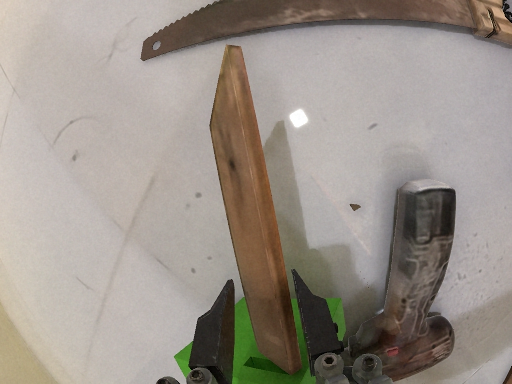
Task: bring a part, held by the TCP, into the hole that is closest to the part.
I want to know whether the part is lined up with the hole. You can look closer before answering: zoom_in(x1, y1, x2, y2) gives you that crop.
zoom_in(110, 114, 380, 384)
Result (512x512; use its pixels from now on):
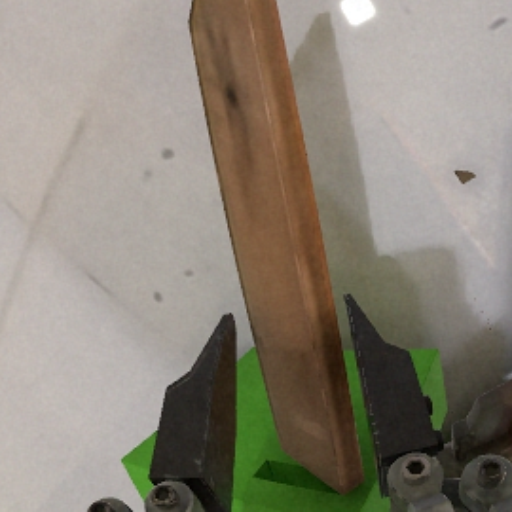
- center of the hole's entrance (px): (302, 476)
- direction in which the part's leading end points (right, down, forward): [0.19, 0.98, 0.04]
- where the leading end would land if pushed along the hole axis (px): (323, 473)
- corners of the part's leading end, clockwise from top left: (281, 451), (301, 440), (365, 481), (343, 496)
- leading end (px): (320, 466)
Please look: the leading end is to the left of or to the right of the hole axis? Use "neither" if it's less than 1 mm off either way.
right
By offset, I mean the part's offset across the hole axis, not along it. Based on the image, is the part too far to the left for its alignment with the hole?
No
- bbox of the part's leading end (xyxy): [281, 440, 365, 496]
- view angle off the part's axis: 48.5°
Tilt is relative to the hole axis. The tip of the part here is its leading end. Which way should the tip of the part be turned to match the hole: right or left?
Right
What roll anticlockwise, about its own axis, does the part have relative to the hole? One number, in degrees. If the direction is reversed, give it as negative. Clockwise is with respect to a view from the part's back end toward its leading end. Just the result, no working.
-25.8
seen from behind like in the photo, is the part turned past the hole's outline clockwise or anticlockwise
clockwise
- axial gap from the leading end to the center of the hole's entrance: 4 mm
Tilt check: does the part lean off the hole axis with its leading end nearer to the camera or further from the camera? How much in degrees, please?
nearer, 0.1°
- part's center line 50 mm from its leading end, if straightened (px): (282, 342)
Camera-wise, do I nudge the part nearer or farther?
farther
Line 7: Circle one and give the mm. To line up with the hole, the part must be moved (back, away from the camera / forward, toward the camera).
Back, away from the camera, 2 mm
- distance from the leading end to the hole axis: 7 mm
